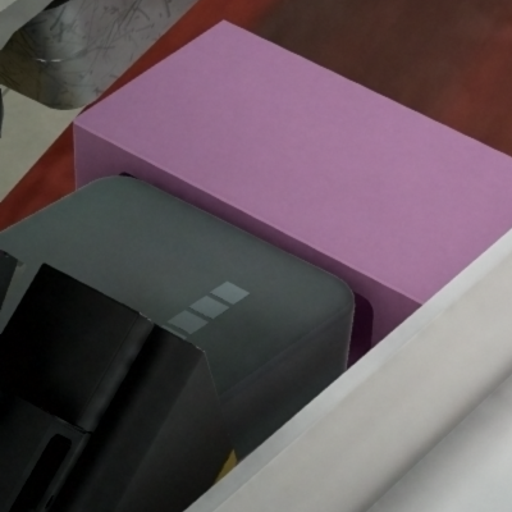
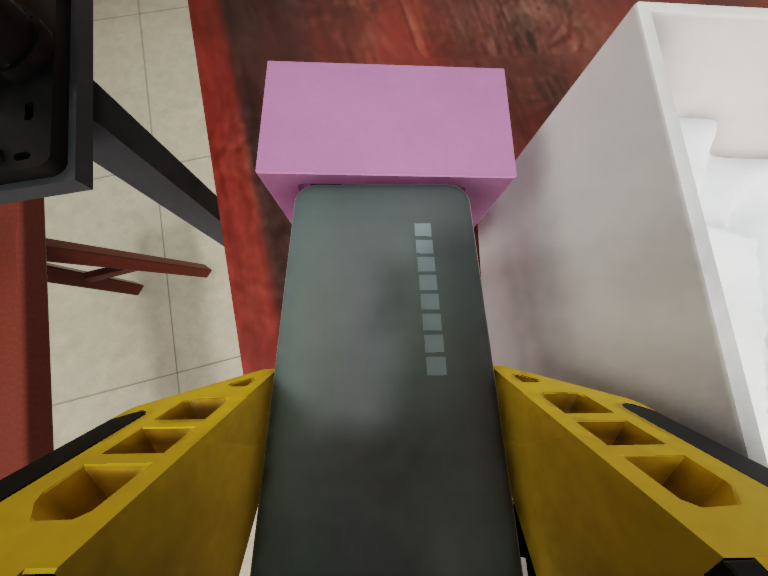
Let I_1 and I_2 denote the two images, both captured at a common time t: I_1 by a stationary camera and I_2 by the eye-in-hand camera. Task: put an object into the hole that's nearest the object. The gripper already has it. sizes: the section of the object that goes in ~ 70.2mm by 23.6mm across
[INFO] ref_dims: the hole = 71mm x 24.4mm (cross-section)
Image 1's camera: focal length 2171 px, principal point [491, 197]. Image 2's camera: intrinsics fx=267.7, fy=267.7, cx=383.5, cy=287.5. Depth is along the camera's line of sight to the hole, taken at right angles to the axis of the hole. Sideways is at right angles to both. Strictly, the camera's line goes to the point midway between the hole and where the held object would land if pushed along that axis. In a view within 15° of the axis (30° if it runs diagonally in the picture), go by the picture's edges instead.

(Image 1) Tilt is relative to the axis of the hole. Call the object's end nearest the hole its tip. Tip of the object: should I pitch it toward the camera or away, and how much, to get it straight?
Toward, 6°
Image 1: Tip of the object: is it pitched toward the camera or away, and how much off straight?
Away, 6°
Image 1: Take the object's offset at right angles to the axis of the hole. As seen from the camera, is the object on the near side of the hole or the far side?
near
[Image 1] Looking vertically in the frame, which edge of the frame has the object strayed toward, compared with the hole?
The top edge
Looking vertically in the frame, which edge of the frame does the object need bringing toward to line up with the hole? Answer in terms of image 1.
The bottom edge
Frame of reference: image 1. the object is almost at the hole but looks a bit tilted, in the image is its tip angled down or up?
its tip is angled down.
